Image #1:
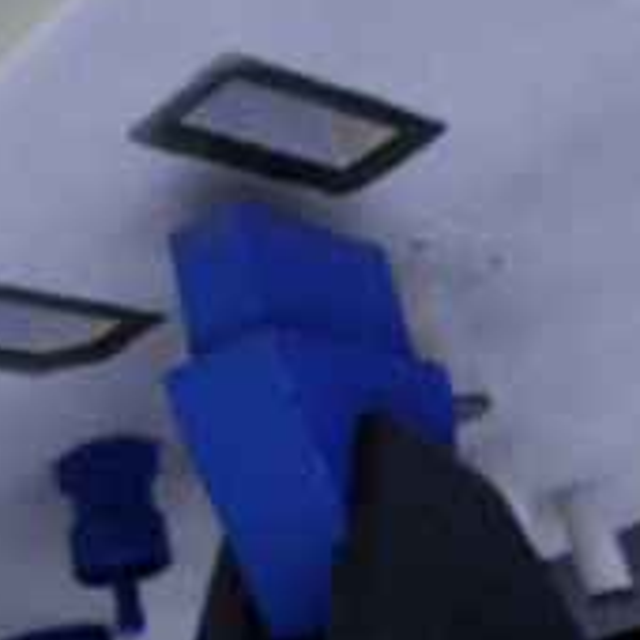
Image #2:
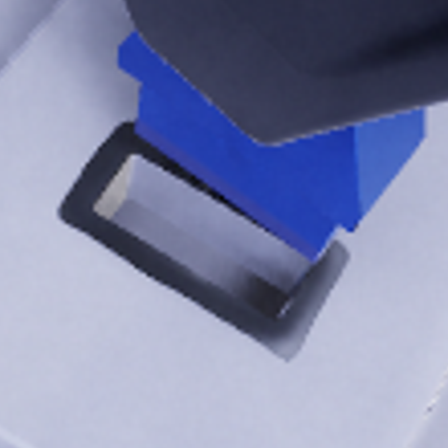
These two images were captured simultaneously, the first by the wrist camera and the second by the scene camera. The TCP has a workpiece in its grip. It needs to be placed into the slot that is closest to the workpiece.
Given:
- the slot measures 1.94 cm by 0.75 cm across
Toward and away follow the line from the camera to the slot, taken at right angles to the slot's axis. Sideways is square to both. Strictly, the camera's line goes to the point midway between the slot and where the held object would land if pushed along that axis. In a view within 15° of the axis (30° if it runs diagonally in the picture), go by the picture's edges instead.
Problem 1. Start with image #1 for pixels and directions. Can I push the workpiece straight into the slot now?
Not yet. Tilt the workpiece's tail end 3° toward the camera, pivoting on its leading end. Roll it 7° counterclockwise, as seen from its tail end. Move the workpiece 3 mm right and 2 mm toward the camera. Then guide it straight in.
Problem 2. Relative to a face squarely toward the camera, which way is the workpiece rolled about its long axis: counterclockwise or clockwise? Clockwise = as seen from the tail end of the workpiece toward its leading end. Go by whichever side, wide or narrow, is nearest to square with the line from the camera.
Counterclockwise
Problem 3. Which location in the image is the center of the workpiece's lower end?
(280, 241)
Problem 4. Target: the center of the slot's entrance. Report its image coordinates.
(294, 132)
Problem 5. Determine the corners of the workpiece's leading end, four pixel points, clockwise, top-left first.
(166, 235), (234, 199), (385, 247), (320, 278)
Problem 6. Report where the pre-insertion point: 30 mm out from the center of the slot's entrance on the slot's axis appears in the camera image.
(405, 538)
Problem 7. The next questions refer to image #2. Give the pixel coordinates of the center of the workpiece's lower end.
(245, 170)
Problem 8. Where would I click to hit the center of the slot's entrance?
(204, 232)
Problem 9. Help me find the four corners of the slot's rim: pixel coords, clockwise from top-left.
(134, 146), (318, 258), (277, 325), (89, 208)
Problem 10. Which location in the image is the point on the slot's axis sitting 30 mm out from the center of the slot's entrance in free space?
(273, 42)
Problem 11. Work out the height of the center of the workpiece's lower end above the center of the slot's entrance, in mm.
8 mm
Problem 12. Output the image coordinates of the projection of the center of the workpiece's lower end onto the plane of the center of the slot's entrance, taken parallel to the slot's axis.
(230, 208)
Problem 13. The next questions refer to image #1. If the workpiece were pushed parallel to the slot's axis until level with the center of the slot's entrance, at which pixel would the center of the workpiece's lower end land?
(258, 151)
